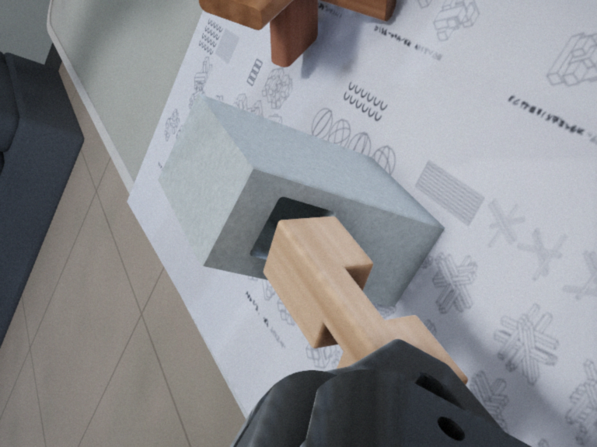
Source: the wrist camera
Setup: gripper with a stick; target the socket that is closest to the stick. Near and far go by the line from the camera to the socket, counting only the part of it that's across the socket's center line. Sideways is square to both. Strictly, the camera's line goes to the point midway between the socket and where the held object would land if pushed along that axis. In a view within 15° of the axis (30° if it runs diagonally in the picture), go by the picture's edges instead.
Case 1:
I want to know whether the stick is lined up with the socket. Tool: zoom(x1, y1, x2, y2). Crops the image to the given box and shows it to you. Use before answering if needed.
zoom(190, 170, 420, 400)
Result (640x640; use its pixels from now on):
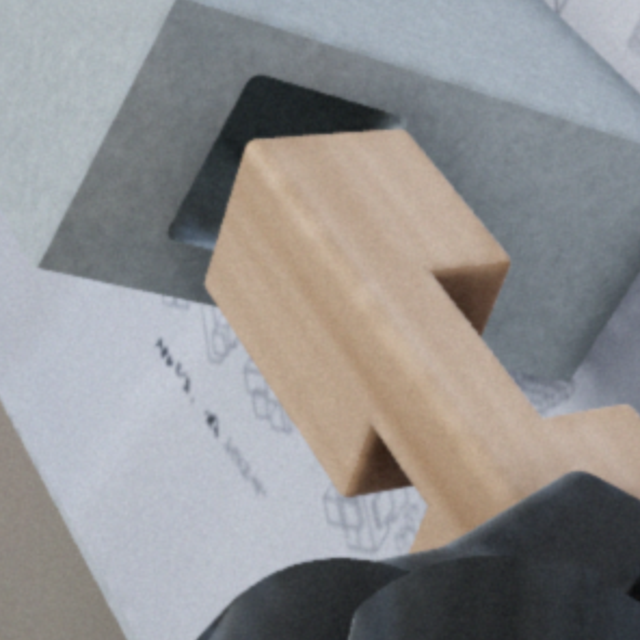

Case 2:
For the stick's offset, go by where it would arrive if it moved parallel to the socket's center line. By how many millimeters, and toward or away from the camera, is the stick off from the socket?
1.7 mm toward the camera.

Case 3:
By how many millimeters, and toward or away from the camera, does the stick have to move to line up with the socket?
1.7 mm away from the camera.

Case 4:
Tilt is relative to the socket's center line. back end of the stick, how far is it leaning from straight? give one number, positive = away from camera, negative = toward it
+7°

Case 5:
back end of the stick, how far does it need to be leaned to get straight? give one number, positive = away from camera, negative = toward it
-7°

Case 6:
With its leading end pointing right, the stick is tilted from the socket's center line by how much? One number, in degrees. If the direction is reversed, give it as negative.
0

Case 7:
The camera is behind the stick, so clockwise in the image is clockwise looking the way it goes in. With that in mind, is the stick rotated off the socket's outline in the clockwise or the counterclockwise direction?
It's rotated off in the counterclockwise direction.
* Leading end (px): (302, 204)
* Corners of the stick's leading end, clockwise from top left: (243, 135), (406, 123), (355, 267), (198, 285)
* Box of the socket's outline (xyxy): [162, 71, 410, 275]
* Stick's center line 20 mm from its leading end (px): (397, 335)
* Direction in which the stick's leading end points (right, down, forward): [-0.45, -0.59, 0.67]
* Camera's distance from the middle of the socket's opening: 20.3 cm
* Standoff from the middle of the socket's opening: 6.5 mm
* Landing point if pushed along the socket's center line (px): (278, 170)
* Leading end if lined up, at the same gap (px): (312, 212)
